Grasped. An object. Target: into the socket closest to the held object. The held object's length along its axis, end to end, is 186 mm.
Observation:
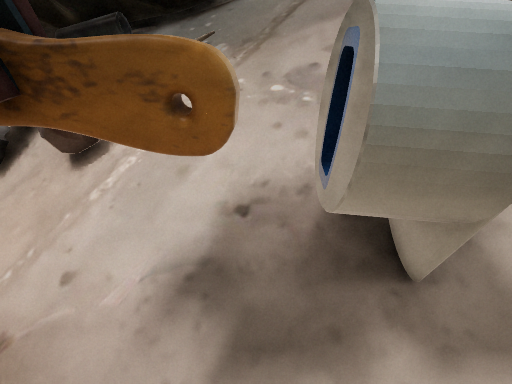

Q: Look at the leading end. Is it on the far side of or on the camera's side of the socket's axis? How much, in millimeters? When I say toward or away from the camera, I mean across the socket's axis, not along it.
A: 0.1 mm to the camera's side

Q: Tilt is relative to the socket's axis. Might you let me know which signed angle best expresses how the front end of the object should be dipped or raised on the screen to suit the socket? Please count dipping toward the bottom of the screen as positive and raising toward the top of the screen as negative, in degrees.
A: -3°

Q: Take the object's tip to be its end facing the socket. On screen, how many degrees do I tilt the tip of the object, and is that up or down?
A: 3°, up

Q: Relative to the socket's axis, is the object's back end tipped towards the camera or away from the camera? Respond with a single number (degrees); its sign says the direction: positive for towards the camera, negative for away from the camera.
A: 1

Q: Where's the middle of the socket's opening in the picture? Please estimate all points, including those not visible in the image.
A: (334,115)

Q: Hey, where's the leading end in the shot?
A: (237,107)

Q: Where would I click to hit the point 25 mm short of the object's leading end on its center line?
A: (162,98)

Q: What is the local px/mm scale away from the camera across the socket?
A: 0.7

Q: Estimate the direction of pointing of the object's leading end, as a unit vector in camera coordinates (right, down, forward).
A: [0.99, 0.12, -0.01]

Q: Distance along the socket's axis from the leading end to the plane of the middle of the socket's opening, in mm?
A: 32.1 mm

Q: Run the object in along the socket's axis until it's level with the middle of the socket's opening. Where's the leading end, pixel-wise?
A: (334,114)

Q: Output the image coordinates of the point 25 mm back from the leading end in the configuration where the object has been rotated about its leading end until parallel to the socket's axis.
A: (163,102)
